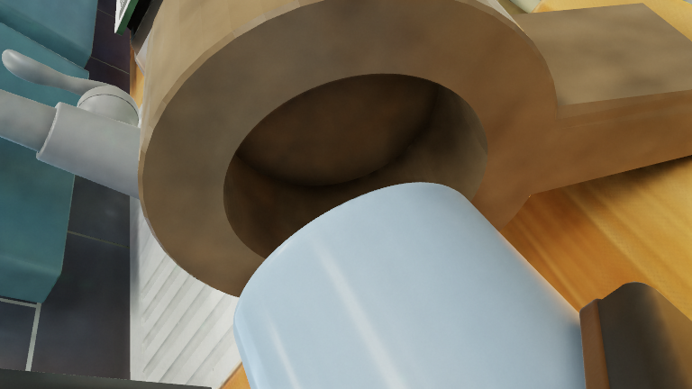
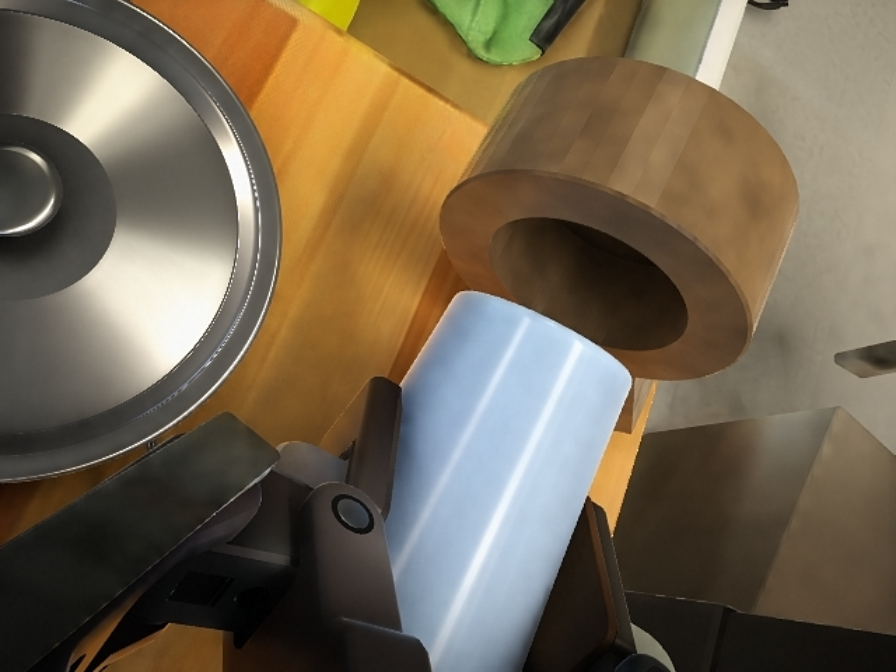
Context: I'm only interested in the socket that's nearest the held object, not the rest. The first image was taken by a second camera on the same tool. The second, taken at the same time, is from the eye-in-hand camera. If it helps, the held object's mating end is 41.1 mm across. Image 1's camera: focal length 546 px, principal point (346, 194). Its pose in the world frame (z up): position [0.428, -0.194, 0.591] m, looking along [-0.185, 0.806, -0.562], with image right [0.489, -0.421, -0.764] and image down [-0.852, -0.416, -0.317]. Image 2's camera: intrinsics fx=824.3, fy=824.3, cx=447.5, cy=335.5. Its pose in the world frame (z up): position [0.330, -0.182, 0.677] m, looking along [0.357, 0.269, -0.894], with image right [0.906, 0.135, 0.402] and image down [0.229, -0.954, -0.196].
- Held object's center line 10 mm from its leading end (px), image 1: (390, 331)
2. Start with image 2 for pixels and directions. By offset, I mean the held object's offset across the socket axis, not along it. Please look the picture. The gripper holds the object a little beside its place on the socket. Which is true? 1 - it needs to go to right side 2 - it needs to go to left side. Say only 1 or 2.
1
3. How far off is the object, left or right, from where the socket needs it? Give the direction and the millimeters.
2.9 mm left
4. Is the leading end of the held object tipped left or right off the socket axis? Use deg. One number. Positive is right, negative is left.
0
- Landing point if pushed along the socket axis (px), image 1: (335, 200)
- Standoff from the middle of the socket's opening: 15.1 mm
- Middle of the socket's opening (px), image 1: (359, 189)
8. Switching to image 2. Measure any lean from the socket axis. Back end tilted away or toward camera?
away
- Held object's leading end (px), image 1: (356, 274)
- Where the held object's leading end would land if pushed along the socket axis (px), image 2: (575, 275)
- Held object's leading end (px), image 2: (544, 335)
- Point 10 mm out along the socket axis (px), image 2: (564, 328)
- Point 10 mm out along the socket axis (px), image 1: (375, 235)
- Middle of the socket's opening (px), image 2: (583, 288)
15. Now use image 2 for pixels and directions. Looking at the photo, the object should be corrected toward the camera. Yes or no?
No
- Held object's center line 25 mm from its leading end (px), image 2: (485, 450)
